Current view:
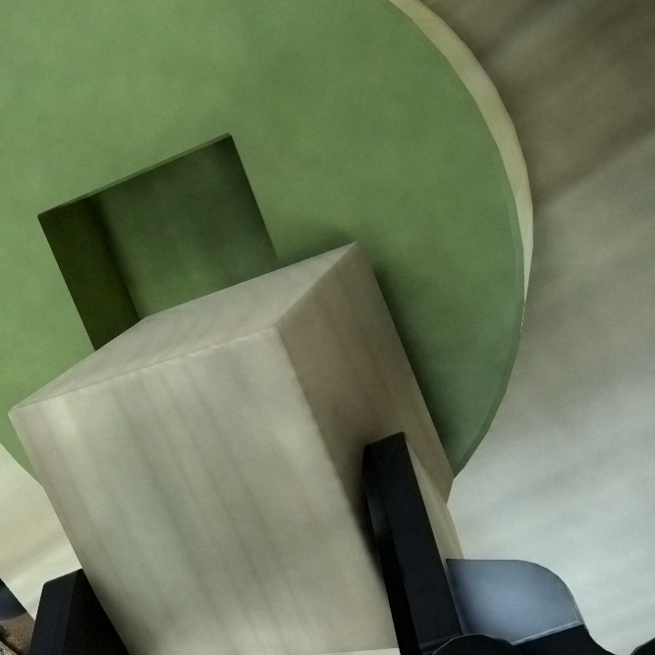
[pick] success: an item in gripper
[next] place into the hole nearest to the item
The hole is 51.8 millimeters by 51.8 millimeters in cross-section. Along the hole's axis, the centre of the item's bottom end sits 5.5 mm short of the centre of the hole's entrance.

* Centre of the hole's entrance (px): (171, 287)
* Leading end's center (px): (292, 392)
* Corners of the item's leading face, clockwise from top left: (145, 316), (361, 238), (456, 478), (235, 518)
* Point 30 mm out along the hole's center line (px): (103, 331)
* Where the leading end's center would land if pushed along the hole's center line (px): (299, 382)
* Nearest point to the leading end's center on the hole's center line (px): (160, 294)

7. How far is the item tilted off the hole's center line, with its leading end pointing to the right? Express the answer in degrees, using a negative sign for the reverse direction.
1

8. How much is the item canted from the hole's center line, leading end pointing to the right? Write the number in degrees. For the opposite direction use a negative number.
1

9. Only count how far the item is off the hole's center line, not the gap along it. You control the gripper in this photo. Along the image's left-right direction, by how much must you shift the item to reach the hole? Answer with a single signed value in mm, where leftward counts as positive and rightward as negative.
+30 mm

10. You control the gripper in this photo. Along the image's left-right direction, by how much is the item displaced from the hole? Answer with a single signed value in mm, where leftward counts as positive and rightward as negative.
-30 mm

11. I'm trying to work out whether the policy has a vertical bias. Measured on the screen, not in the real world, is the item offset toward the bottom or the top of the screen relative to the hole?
Bottom

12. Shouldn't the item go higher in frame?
Yes

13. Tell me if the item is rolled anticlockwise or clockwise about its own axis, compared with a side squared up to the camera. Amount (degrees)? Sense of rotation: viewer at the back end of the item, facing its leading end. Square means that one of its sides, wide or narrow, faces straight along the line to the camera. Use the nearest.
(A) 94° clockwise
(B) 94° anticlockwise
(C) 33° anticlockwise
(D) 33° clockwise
D

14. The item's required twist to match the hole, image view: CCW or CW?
CW

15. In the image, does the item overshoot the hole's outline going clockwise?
No.
